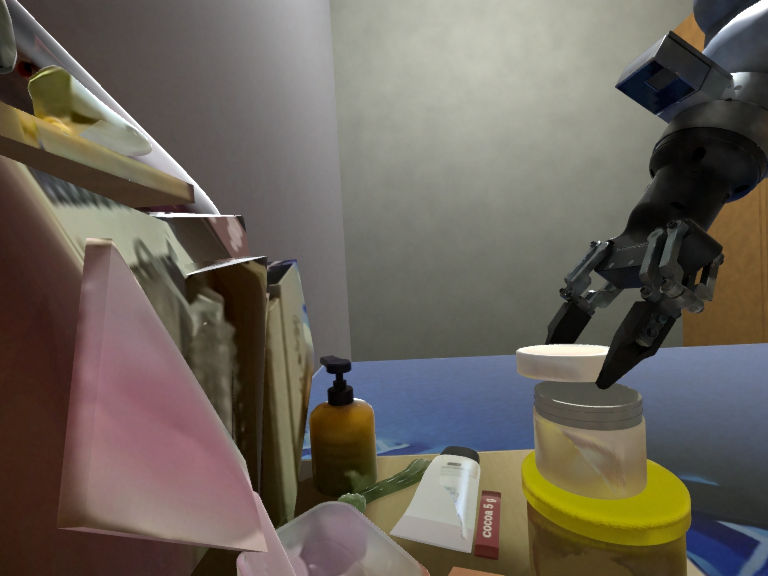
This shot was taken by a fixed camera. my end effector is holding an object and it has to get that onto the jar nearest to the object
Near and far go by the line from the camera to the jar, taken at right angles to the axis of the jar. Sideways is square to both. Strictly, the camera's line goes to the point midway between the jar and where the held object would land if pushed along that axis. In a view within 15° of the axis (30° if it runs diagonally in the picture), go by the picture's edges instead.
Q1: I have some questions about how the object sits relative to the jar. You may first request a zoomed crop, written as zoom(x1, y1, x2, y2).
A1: zoom(460, 250, 720, 510)
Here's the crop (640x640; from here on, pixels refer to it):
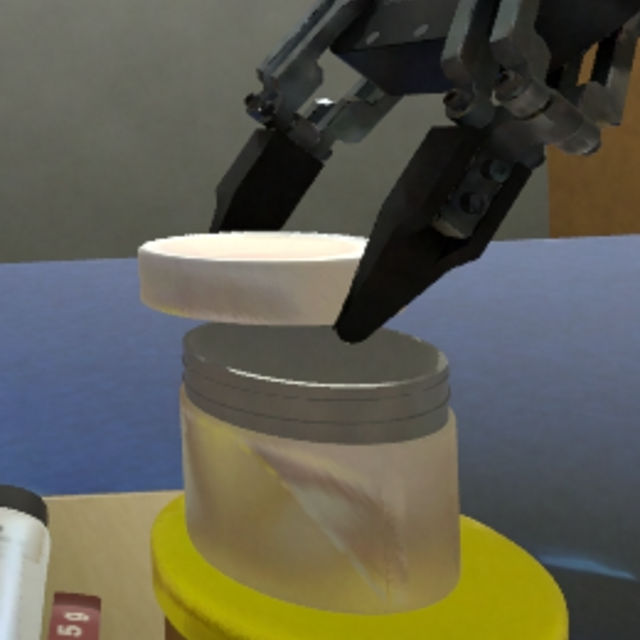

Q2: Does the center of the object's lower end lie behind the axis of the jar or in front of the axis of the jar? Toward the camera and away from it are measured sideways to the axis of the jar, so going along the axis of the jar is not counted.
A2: Behind

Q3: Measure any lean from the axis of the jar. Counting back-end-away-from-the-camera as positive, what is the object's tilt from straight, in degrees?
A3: 4 degrees

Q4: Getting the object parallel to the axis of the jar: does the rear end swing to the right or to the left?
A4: Right

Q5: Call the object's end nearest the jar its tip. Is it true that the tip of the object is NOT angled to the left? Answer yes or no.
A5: yes
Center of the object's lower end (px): (266, 301)
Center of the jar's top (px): (307, 346)
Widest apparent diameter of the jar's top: 264 px
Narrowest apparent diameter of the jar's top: 68 px
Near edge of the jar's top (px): (311, 385)
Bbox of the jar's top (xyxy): [182, 315, 446, 387]
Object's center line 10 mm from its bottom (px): (264, 266)
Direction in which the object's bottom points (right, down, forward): [0.05, 1.00, -0.04]
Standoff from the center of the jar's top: 6.5 mm
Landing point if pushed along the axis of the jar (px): (267, 323)
